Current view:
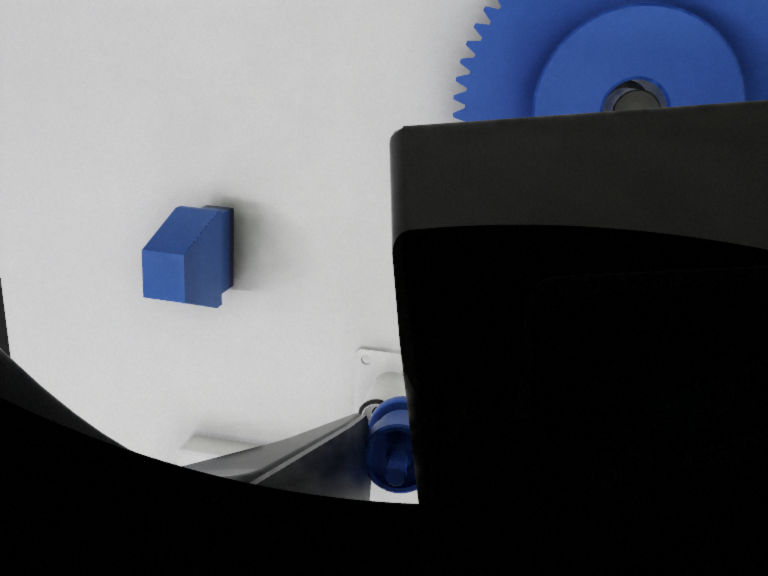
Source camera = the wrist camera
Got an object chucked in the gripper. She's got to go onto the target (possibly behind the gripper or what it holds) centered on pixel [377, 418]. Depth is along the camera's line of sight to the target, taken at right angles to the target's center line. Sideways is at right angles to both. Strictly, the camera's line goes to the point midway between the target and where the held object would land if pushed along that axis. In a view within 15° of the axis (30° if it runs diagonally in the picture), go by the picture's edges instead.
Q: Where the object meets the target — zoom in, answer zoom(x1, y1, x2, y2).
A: zoom(320, 360, 490, 530)
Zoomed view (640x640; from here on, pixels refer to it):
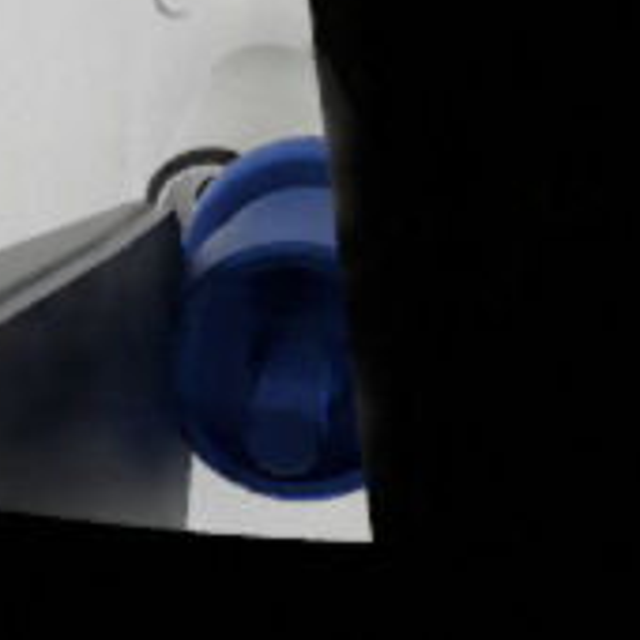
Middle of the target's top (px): [216, 222]
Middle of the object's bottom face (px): [317, 261]
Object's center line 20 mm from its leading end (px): [288, 418]
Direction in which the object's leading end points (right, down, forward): [0.10, -0.17, 0.98]
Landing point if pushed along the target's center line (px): [321, 251]
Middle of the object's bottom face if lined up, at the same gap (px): [211, 232]
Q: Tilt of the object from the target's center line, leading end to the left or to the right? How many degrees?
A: Left, 4°
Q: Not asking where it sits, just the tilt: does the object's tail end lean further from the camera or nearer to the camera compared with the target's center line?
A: Nearer
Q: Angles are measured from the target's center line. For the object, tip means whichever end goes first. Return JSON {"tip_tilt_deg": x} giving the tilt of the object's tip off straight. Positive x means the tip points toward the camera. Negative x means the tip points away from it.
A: {"tip_tilt_deg": -9}
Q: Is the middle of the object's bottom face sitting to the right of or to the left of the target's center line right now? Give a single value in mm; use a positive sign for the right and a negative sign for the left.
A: 5.9
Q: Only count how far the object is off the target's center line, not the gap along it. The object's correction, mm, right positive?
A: -5.9 mm
